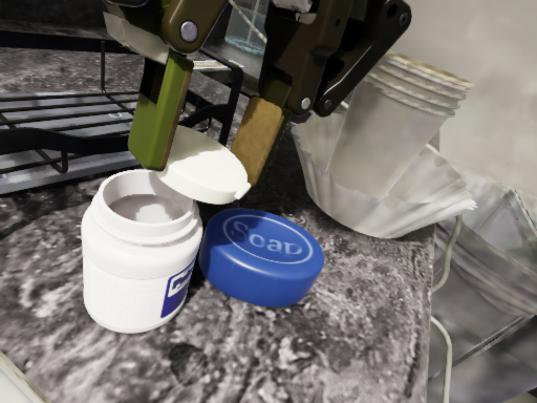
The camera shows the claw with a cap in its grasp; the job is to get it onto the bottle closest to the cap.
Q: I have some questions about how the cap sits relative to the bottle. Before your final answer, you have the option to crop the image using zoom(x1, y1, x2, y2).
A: zoom(20, 10, 290, 280)
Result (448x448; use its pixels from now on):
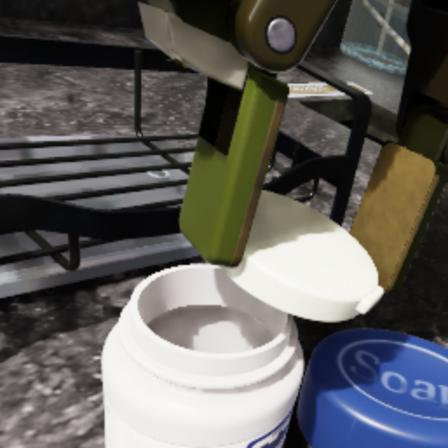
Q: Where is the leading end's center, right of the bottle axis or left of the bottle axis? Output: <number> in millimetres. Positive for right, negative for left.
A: 15.4
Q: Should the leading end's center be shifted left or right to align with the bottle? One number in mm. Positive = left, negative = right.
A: 15.4
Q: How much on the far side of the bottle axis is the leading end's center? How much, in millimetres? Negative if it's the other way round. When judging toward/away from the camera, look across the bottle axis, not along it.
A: 7.4
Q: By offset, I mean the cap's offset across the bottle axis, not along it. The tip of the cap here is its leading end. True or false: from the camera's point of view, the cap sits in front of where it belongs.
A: False
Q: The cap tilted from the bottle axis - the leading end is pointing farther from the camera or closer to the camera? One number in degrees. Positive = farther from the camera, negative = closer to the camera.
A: -1
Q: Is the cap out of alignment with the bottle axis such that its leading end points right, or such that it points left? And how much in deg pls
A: Left, 15°
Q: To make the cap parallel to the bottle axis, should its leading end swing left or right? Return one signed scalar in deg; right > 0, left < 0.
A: 15
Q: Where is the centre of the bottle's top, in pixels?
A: [217, 306]
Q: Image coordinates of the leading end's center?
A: [290, 263]
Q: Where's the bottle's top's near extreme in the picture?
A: [203, 357]
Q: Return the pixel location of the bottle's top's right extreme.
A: [294, 318]
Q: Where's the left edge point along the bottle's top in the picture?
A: [131, 293]
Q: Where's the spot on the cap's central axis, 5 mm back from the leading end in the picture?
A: [298, 247]
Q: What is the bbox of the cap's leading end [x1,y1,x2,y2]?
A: [202, 211, 365, 322]
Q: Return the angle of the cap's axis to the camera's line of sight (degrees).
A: 62°
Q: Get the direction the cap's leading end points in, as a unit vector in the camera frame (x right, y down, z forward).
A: [-0.53, 0.73, 0.44]
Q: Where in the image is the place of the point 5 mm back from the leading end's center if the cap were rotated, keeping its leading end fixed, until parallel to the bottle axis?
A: [293, 246]
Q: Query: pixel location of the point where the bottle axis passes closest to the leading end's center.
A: [221, 267]
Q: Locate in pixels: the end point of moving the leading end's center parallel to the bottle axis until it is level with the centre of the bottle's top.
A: [282, 299]
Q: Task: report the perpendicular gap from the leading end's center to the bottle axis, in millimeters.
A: 17.1 mm
